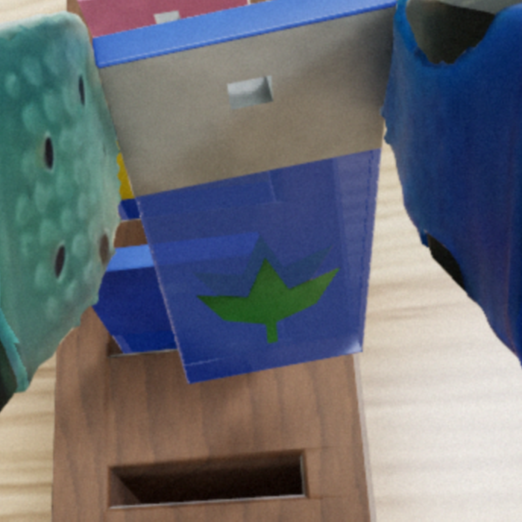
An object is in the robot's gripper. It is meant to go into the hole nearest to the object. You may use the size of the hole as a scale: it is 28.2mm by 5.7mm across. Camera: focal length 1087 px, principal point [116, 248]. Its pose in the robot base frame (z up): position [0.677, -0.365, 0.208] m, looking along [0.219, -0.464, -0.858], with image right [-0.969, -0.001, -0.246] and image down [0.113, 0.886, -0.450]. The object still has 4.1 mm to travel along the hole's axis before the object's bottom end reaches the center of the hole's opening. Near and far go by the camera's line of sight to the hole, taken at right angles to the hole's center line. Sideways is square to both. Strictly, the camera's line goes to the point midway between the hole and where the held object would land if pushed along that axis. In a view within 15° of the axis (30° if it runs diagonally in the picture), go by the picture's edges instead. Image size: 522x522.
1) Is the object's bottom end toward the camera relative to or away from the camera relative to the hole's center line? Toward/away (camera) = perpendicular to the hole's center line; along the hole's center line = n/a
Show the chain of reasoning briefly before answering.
Lower end at [272, 358], hole at [203, 480]
Gap along the axis ≈ 4.1 mm
Pushed straight in, it lands at [276, 368]
Its miss has a component of 70.4 px away from the camera
Scale that way ≈ 6.52 px/mm
Offset = 70.4 / 6.52 = 10.8 mm
Answer: Away
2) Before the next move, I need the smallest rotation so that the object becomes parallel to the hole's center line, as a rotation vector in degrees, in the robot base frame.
[-1, 5, 0]
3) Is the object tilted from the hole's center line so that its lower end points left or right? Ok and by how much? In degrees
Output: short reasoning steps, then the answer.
Lower end at [272, 358]
50 mm back along its center line: [256, 178]
If it were straight, that would be at [215, 188]
The difference has a component of 40.9 px right
At about 9.43 px/mm, that's 40.9 / 9.43 = 4.3 mm
Its back end leans asin(4.3 / 50) = 5° that way, so its lower end points left
Answer: 5° left
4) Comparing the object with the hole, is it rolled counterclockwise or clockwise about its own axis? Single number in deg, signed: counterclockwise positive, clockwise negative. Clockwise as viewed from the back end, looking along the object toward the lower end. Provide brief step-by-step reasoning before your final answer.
Across its lower end, its midline runs from [186, 374] to [360, 342]
Matched to the hole, that would run from [185, 363] to [362, 353]
So it's rolled about 8° counterclockwise
Answer: 8
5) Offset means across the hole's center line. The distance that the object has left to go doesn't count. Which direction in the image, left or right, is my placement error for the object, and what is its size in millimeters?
Right, 16.7 mm
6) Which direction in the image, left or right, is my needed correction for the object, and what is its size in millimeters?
Left, 16.7 mm
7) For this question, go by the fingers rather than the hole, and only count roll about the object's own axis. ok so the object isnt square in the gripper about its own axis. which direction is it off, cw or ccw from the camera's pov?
ccw
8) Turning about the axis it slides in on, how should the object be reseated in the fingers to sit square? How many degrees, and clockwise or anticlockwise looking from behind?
7 degrees clockwise
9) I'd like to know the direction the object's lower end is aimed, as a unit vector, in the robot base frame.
[0.09, 0.01, -1.00]
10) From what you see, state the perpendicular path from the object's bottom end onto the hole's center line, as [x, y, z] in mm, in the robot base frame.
[11.6, 16.2, 0.0]
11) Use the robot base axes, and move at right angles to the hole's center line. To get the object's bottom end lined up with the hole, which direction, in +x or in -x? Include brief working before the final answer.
Move right ≈ -16.7 mm, along [-0.93, -0.37, 0.00]
Move away from the camera ≈ -10.8 mm, along [0.37, -0.93, 0.00]
x: -16.7 × -0.93 + -10.8 × 0.37 = 11.5 mm
Answer: +x
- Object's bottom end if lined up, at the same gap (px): [198, 472]
